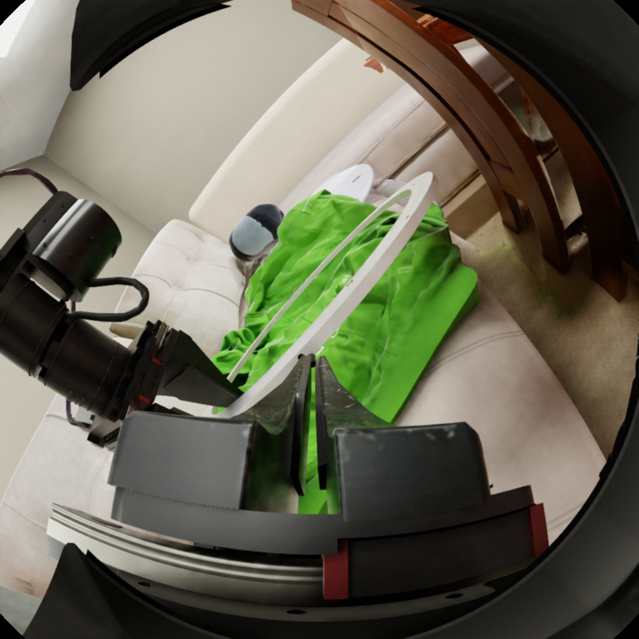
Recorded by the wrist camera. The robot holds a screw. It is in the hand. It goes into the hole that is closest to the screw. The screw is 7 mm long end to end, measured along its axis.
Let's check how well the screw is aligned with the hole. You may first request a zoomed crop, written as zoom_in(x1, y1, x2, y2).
zoom_in(270, 310, 370, 410)
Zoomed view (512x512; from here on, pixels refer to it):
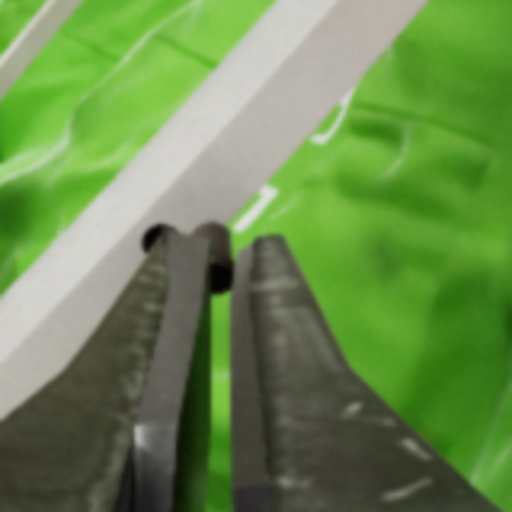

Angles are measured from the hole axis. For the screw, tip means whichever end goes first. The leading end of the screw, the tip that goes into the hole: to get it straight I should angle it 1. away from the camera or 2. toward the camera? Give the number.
1

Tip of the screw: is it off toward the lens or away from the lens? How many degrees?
Toward the lens, 15.9°

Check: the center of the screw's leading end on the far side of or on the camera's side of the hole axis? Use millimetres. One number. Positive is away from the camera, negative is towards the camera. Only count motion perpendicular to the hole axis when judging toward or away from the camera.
-2.9

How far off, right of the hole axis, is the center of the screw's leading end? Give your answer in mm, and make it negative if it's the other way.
5.1

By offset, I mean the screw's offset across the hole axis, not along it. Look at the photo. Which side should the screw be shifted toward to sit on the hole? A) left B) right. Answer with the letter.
A

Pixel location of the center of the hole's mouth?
(162, 243)

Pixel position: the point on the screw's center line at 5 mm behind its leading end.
(212, 267)

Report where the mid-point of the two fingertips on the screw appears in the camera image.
(216, 225)

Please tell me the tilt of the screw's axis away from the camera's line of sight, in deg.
36.7°

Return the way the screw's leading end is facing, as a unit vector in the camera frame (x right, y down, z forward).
[-0.05, -0.49, 0.87]

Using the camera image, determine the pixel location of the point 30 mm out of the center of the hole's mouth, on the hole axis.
(152, 362)

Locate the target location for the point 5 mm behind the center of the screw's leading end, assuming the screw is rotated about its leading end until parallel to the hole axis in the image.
(211, 255)

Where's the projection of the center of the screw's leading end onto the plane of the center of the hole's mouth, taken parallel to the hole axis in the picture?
(211, 220)
